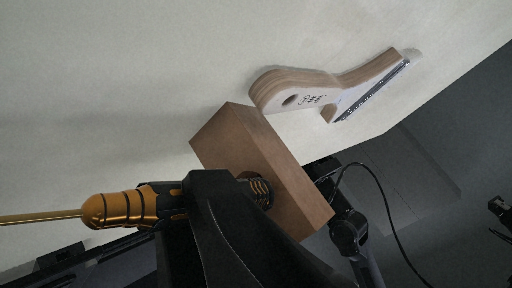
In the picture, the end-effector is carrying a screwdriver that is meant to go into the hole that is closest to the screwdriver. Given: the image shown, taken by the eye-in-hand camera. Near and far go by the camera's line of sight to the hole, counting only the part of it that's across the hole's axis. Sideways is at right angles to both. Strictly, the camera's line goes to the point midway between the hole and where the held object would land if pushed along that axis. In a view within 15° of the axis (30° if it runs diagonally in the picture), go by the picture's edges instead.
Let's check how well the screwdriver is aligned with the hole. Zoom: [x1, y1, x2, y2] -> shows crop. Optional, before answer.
[140, 58, 370, 288]
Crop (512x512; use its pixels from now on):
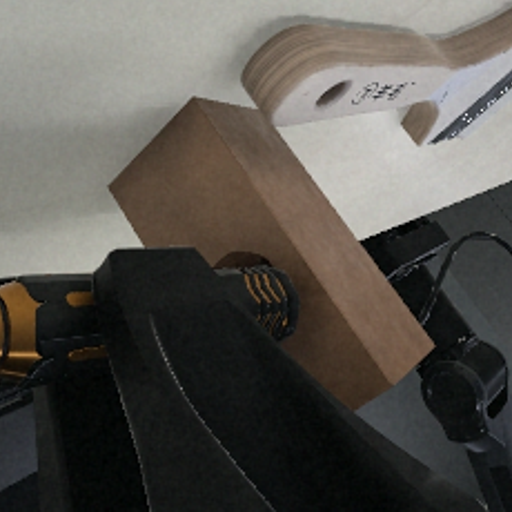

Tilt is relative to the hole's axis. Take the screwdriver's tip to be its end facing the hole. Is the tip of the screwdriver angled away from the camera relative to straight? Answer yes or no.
no

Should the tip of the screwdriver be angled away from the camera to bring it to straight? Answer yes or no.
yes

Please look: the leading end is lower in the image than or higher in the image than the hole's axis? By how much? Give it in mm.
lower, 4 mm

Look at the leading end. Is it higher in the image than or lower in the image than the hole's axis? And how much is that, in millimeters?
lower, 4 mm

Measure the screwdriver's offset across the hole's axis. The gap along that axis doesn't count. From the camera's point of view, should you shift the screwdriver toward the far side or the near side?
The far side
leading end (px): (270, 305)
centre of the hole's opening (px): (244, 297)
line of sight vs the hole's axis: 32°
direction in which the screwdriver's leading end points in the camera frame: [0.66, 0.07, 0.75]
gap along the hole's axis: 5 mm
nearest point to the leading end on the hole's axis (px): (235, 300)
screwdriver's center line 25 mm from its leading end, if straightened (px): (213, 326)
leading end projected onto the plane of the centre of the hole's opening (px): (279, 302)
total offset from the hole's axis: 10 mm
